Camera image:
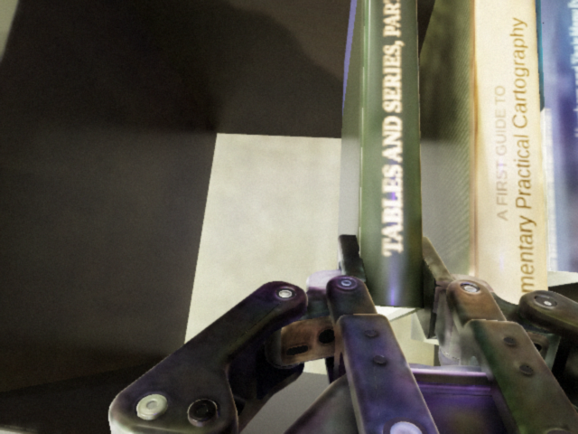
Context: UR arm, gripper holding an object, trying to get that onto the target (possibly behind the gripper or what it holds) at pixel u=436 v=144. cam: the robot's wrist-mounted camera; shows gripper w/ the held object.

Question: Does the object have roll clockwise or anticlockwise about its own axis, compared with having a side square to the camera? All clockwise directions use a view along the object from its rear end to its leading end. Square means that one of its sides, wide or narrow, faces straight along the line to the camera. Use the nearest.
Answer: anticlockwise
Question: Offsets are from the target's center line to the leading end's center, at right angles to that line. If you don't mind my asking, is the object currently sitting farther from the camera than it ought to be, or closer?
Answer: closer
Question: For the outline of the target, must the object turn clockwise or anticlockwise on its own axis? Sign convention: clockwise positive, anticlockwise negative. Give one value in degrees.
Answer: 4
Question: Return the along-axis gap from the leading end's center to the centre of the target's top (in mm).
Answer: 34.4 mm
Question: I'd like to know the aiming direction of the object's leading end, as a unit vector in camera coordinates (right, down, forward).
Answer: [1.00, 0.05, -0.07]
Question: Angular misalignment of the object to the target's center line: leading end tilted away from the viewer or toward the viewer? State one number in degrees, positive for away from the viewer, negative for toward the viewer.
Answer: 4
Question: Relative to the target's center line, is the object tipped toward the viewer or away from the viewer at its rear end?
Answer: toward
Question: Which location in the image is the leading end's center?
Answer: (384, 128)
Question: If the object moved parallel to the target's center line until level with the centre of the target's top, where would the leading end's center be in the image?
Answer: (443, 130)
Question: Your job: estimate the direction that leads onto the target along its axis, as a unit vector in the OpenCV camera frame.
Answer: [0.99, 0.07, -0.15]
